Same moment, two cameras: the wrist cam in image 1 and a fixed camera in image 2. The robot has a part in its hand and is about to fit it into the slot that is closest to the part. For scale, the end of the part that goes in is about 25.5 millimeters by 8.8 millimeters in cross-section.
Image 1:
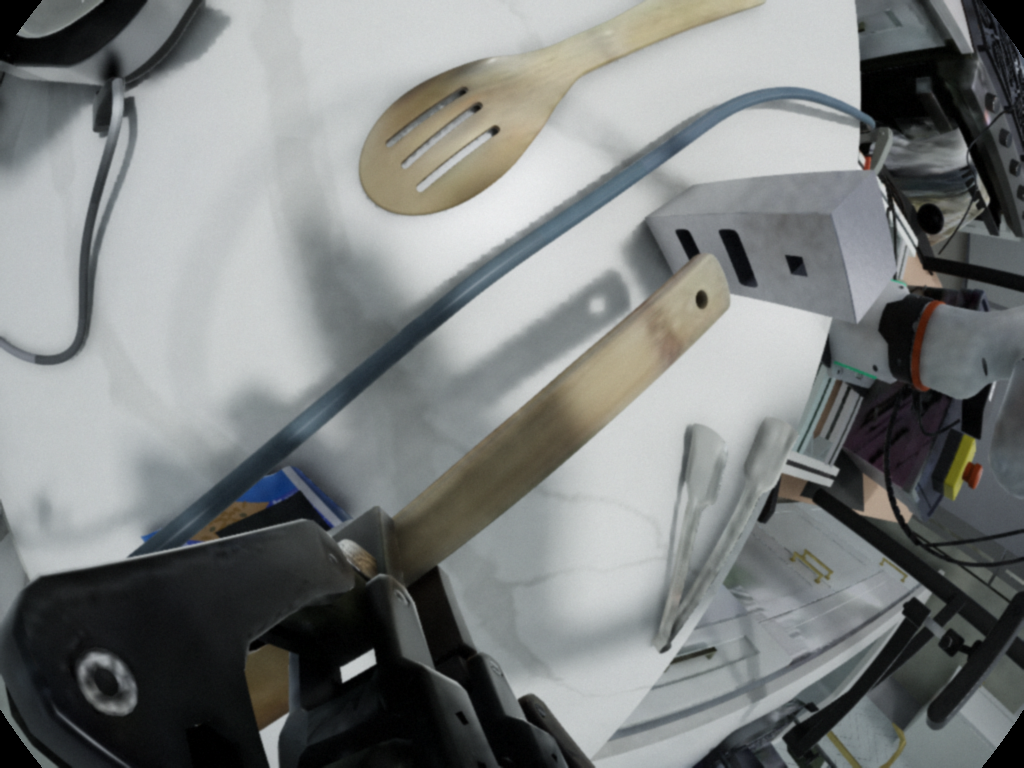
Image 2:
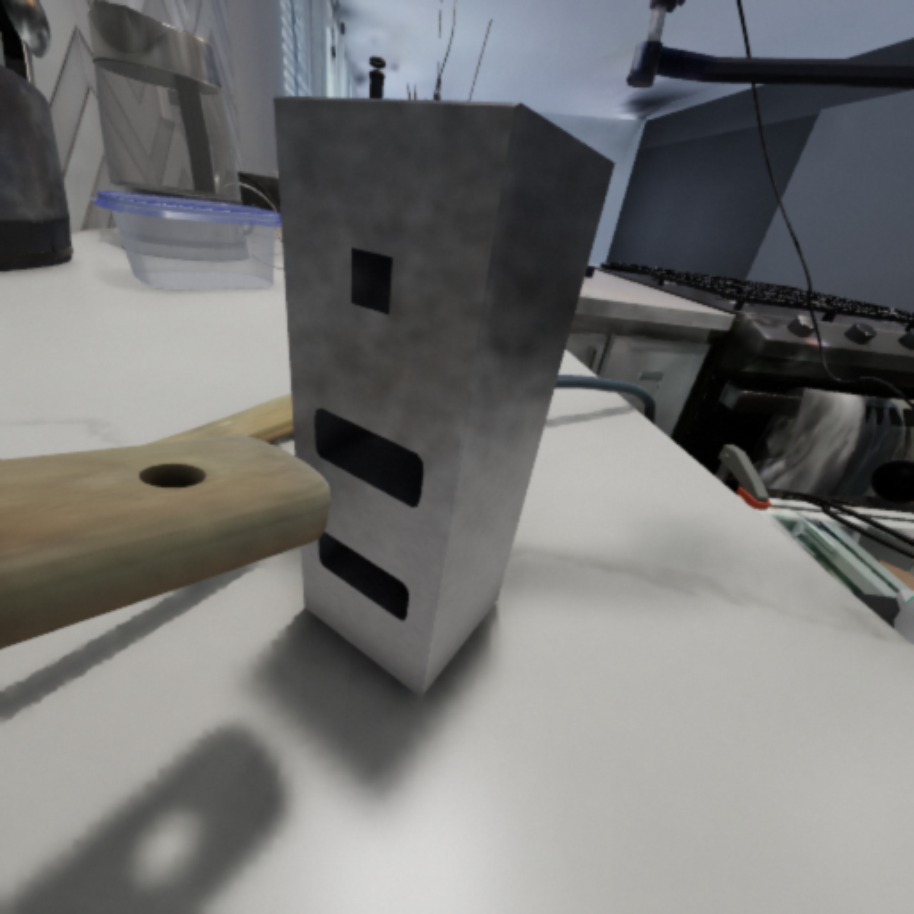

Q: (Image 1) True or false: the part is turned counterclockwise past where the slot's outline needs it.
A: True
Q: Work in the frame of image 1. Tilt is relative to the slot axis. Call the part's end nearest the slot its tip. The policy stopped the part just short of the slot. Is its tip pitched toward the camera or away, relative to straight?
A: Its tip is pitched away from the camera.
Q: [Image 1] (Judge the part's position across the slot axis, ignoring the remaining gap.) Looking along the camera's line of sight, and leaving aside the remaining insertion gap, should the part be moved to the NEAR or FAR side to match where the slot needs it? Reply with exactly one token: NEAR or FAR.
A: FAR
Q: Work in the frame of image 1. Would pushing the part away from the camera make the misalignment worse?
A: No
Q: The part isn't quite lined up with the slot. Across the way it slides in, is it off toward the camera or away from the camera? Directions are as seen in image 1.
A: toward
